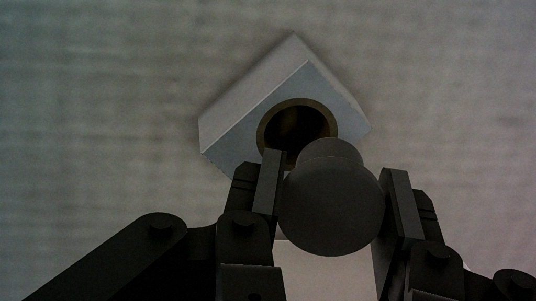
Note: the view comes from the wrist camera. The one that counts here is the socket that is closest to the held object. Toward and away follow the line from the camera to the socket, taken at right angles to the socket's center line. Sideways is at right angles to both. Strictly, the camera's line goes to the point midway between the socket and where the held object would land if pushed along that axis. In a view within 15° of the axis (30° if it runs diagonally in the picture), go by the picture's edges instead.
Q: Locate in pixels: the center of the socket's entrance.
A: (297, 135)
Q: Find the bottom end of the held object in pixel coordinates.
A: (329, 166)
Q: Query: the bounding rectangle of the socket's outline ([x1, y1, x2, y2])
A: [264, 105, 330, 165]
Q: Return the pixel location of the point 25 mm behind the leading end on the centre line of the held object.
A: (330, 208)
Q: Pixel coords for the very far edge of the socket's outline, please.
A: (307, 162)
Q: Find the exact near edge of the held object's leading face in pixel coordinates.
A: (319, 137)
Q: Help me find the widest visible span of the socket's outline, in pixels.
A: 67 px
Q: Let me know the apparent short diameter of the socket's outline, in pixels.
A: 58 px
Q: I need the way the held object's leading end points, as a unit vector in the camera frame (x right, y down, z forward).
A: [0.08, -0.45, 0.89]
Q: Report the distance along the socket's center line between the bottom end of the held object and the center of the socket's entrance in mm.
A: 21 mm
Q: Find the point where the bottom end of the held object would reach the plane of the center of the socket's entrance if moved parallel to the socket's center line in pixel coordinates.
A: (317, 135)
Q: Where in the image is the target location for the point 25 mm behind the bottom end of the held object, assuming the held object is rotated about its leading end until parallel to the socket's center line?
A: (348, 210)
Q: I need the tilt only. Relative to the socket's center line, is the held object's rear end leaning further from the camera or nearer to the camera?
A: nearer
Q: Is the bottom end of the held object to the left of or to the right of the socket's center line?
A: right
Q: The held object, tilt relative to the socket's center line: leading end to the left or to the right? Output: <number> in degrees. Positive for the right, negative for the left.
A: +10
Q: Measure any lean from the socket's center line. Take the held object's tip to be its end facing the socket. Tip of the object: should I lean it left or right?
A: Left.
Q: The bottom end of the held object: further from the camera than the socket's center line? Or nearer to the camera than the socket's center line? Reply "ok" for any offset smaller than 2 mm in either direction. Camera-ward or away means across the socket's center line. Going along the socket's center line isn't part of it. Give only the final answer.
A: further
